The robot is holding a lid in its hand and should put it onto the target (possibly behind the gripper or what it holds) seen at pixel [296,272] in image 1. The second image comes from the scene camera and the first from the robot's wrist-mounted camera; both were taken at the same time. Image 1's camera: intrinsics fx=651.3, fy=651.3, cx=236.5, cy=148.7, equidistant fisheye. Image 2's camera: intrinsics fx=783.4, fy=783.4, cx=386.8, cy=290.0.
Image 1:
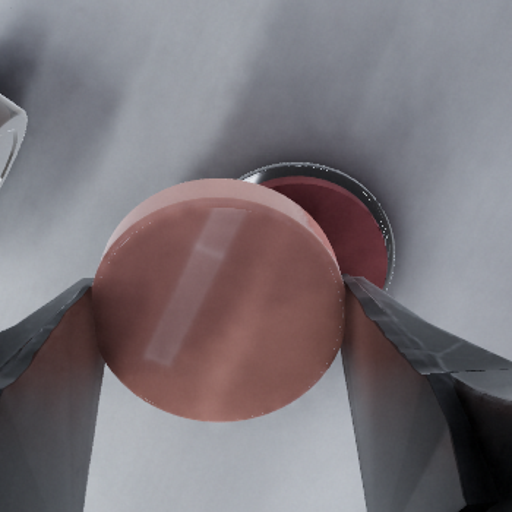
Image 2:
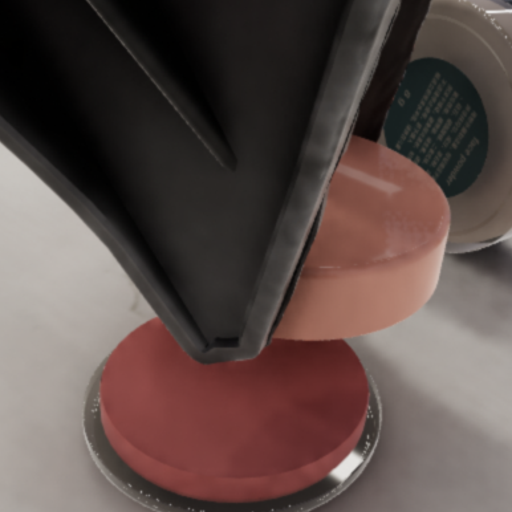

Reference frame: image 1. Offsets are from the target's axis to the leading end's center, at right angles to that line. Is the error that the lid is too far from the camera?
No
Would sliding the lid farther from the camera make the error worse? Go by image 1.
No
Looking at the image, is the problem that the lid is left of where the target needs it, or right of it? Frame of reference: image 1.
It's left of it.
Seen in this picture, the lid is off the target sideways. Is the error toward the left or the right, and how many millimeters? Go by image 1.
Toward the left, 19 mm
